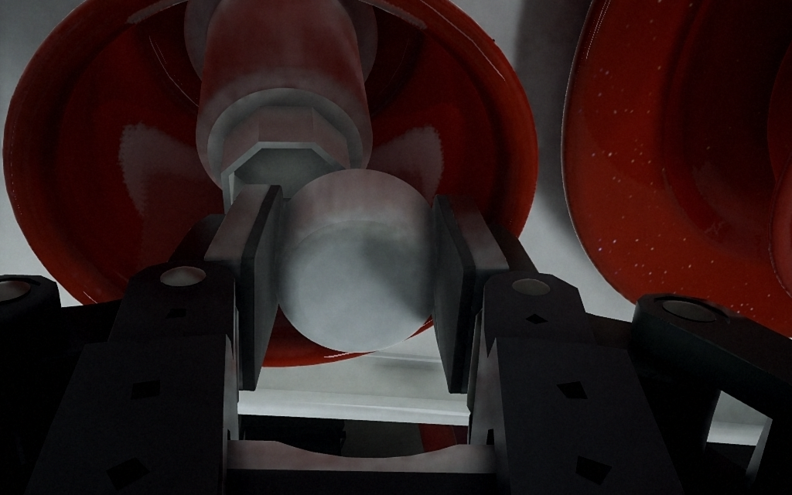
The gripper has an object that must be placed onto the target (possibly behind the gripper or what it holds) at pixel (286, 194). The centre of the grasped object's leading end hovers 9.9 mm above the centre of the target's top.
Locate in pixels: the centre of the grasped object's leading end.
(358, 246)
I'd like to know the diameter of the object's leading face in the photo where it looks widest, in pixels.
166 px
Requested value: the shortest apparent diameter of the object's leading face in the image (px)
146 px
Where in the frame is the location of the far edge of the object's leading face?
(360, 315)
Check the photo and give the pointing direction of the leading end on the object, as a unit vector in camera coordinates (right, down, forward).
[-0.05, -0.47, 0.88]
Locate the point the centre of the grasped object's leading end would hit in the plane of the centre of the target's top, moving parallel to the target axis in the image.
(353, 213)
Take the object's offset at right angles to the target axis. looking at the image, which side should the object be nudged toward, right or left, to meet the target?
left
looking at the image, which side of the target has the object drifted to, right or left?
right
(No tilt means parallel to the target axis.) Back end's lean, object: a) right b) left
b
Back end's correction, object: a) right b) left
a
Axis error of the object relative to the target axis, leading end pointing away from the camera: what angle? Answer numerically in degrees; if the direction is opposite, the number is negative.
16
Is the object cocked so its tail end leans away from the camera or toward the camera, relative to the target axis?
toward
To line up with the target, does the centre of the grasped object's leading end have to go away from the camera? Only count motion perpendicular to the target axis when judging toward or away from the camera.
no
